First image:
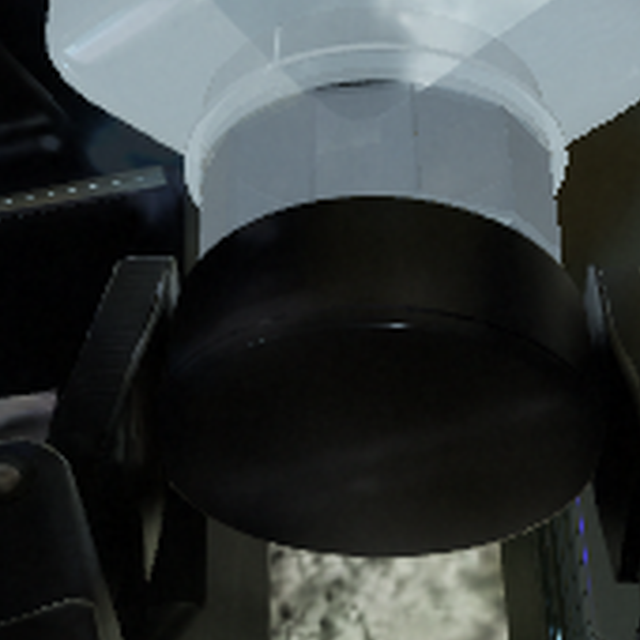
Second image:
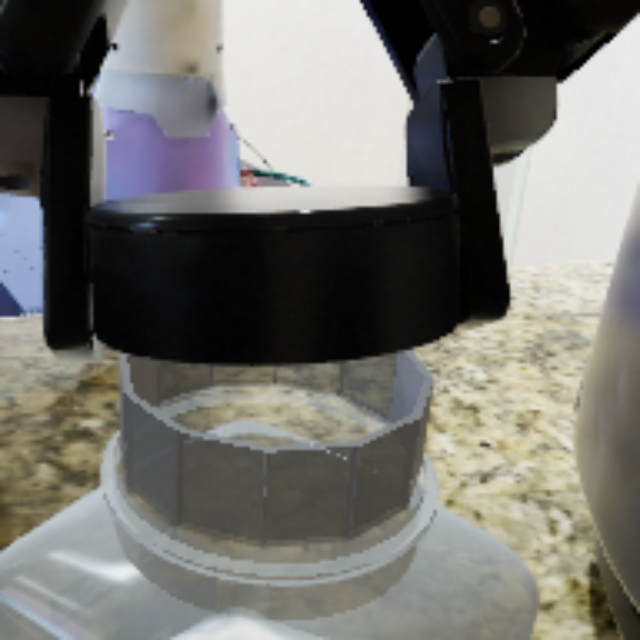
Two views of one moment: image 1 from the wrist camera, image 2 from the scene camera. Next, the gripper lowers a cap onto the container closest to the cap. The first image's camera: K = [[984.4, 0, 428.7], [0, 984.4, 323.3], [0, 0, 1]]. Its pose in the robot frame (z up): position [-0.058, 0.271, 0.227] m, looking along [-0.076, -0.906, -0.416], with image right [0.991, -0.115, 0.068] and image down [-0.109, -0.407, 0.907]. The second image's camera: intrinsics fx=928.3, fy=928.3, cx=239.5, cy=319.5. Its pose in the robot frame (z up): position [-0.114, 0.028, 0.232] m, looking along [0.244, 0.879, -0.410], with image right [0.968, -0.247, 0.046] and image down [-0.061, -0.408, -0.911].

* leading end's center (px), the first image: (383, 341)
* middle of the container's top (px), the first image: (384, 289)
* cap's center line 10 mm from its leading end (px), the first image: (382, 403)
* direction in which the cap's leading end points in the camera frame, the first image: [-0.01, -0.79, 0.62]
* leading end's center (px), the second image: (275, 322)
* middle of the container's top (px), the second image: (275, 366)
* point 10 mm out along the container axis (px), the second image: (279, 308)
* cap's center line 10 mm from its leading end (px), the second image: (273, 257)
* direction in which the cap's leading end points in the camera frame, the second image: [0.04, 0.98, 0.20]
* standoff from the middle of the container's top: 7.7 mm
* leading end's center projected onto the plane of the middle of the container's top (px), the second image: (272, 366)
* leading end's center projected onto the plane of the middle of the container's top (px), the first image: (380, 290)
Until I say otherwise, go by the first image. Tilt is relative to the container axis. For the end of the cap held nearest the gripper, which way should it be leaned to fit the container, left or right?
right
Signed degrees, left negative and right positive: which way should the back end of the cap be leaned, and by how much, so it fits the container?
+3°
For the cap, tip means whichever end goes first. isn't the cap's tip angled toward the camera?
no
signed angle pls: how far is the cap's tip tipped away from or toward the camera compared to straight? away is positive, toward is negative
+13°
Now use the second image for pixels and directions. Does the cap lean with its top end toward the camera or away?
away
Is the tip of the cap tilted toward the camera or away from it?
toward
